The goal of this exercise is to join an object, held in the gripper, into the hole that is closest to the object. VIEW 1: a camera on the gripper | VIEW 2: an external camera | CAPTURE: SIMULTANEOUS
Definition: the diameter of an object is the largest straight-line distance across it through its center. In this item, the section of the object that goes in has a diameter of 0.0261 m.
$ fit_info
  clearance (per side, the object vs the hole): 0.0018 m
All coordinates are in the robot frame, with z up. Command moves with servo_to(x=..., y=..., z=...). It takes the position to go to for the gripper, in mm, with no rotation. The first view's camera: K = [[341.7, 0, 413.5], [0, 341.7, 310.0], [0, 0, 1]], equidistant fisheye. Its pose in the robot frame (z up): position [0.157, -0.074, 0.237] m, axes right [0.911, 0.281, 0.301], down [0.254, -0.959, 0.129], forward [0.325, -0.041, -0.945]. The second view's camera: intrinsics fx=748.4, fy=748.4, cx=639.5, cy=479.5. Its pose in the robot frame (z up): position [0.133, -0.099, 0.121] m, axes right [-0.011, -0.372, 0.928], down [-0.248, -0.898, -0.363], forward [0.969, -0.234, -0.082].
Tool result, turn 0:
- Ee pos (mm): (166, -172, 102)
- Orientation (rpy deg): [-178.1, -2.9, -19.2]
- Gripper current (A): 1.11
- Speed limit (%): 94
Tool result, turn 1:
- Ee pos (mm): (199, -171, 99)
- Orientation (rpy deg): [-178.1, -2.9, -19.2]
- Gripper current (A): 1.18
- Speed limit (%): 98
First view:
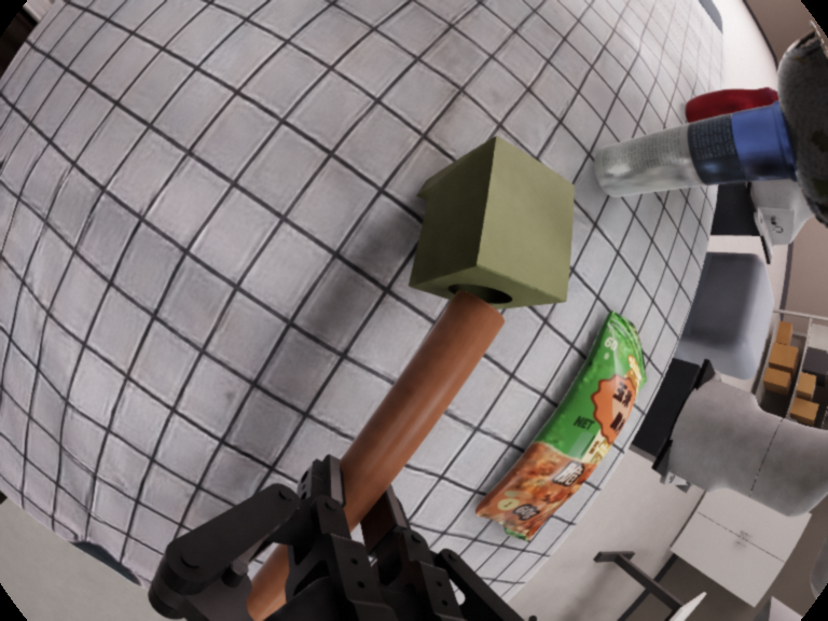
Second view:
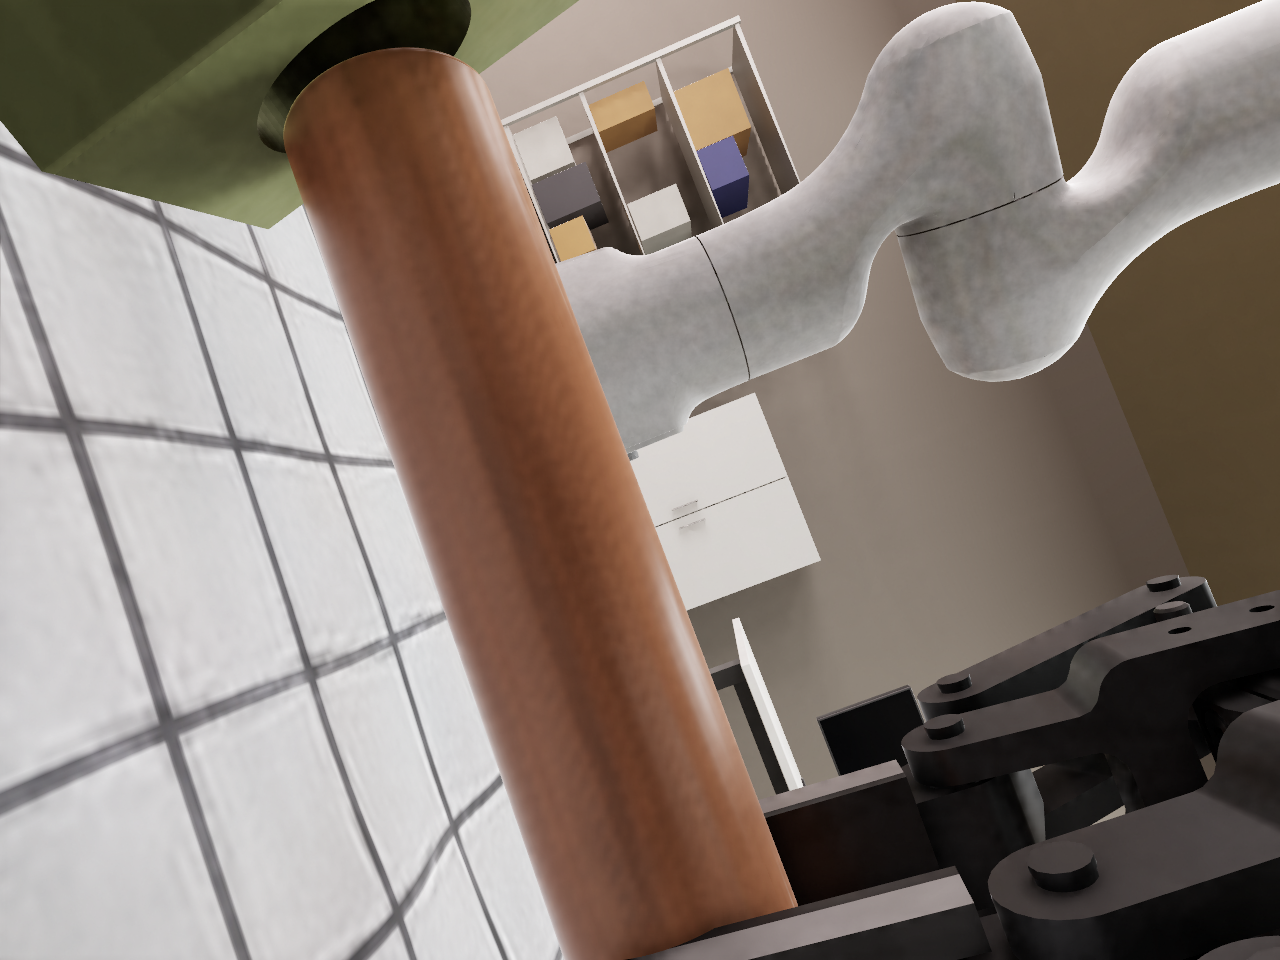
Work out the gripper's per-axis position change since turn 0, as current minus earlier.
(33, 1, -3)
